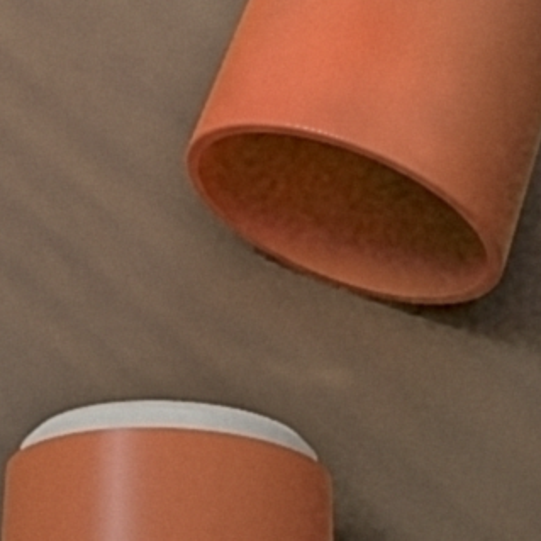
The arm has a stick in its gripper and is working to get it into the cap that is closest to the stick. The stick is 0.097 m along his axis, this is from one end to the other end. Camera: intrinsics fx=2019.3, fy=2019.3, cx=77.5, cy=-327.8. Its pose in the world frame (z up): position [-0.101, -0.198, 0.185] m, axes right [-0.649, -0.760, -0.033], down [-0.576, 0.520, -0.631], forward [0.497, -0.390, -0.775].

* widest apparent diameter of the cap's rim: 308 px
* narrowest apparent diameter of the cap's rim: 126 px
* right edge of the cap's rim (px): x=485, y=277
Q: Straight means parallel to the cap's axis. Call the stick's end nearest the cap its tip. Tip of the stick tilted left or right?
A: Left
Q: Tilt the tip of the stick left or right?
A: Right
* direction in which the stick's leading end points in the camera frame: [0.05, -0.79, 0.61]
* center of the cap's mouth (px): x=339, y=217
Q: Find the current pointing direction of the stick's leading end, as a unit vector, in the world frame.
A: [0.73, -0.69, 0.02]
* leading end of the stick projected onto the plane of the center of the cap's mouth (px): x=265, y=189
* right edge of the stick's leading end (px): x=315, y=454
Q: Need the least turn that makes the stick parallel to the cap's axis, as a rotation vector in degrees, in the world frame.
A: [1, 1, -20]
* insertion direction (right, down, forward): [0.38, -0.72, 0.57]
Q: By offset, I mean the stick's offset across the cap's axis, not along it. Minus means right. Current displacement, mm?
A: 6 mm
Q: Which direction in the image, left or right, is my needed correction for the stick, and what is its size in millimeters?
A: Right, 6 mm
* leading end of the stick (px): x=168, y=444
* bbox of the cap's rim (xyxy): [197, 132, 489, 297]
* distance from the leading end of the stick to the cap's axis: 6 mm
